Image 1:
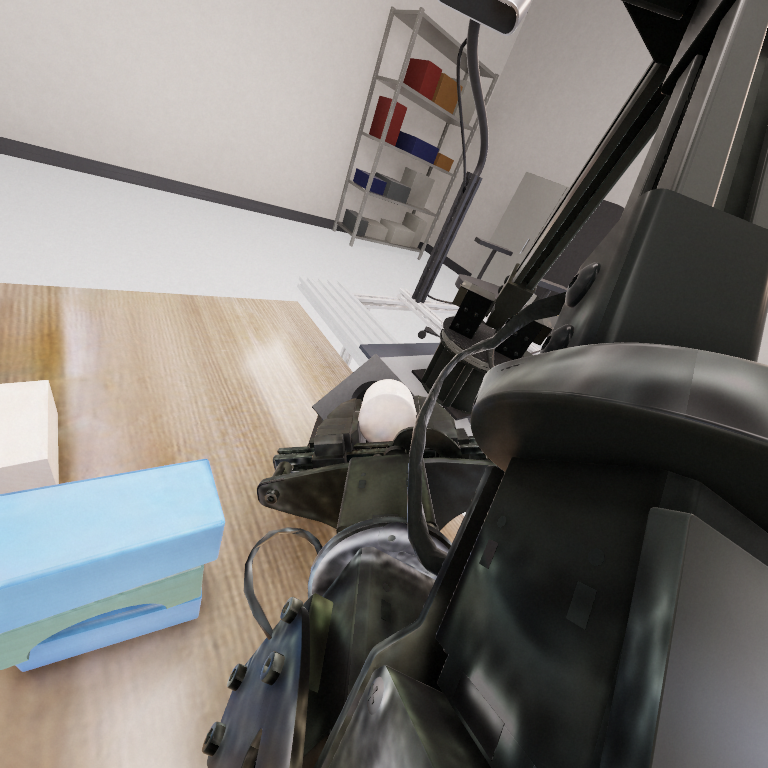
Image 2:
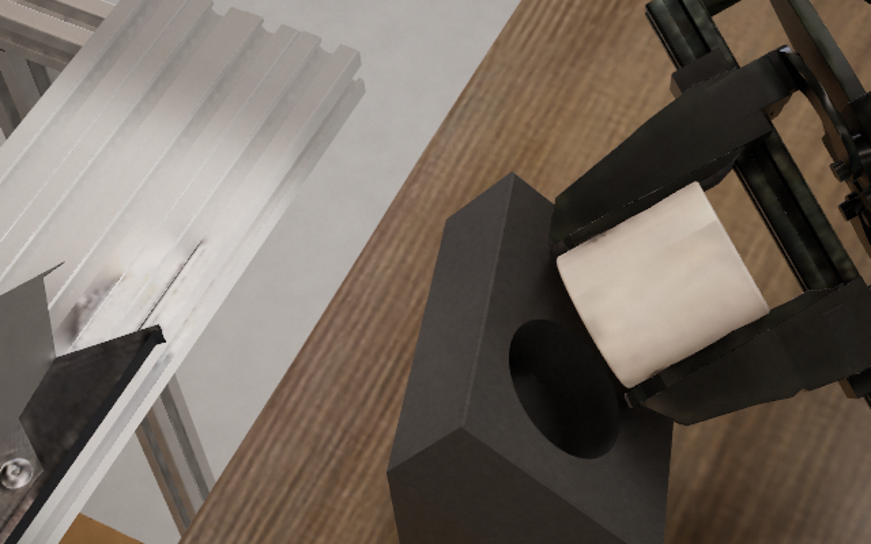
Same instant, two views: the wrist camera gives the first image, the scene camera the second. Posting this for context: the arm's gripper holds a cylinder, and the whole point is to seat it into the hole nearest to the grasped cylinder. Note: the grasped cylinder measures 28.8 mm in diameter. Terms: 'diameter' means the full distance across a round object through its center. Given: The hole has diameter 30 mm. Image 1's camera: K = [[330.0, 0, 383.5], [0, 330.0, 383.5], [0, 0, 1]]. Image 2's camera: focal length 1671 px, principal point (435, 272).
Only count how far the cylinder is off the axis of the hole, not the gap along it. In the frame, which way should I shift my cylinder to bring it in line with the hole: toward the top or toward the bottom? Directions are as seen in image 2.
bottom
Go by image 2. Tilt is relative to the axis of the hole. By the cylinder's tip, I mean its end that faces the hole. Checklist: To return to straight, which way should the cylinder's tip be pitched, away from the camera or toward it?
The tip should be pitched 28° away from the camera.
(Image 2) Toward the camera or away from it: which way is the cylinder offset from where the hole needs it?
Away
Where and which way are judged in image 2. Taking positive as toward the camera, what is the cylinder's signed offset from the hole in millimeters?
-2.8 mm
